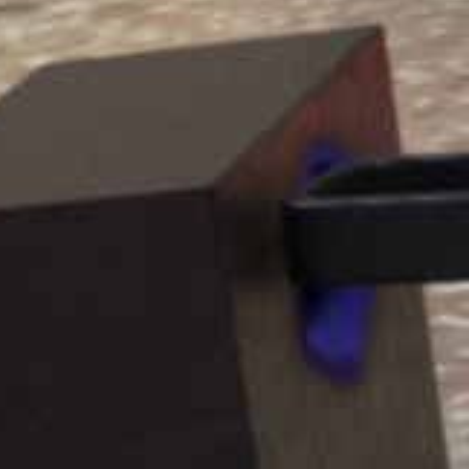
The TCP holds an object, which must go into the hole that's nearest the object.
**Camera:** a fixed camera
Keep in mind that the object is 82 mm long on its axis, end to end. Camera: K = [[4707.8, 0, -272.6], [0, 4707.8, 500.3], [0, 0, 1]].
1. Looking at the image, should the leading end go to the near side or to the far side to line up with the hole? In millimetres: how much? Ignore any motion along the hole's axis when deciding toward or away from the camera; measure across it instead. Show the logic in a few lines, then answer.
Leading end at (309, 222), hole at (332, 261)
Gap along the axis ≈ 2.5 mm
Pushed straight in, it lands at (289, 224)
Its miss has a component of 39.5 px to the near side
Scale that way ≈ 2.21 px/mm
Offset = 39.5 / 2.21 = 17.9 mm
=> Far side, 17.9 mm

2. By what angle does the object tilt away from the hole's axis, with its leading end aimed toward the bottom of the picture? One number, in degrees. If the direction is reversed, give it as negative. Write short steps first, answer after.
Leading end at (309, 222)
10 mm back along its center line: (388, 218)
If it were straight, that would be at (393, 213)
The difference has a component of 4.5 px toward the bottom of the picture
At about 8.64 px/mm, that's 4.5 / 8.64 = 0.5 mm
Its back end leans asin(0.5 / 10) = 3° that way, so its leading end points toward the top of the picture
=> -3

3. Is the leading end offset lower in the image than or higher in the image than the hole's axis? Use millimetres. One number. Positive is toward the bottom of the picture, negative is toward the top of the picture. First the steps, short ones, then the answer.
Leading end at (309, 222), hole at (332, 261)
Gap along the axis ≈ 2.5 mm
Pushed straight in, it lands at (289, 224)
Its miss has a component of 40.9 px toward the top of the picture
Scale that way ≈ 8.43 px/mm
Offset = 40.9 / 8.43 = 4.9 mm
=> -4.9

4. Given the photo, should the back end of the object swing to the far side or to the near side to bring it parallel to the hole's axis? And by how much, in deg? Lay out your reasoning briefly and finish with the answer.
If it were straight, the object would be seen about 75° from end-on
It's seen about 65° from end-on
Its back end leans 75 - 65 = 10° to the near side, so its leading end points to the far side
=> Far side, 10 deg
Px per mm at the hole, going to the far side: 2.1
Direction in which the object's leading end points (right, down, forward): [-0.85, 0.01, 0.53]
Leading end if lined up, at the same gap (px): (352, 259)
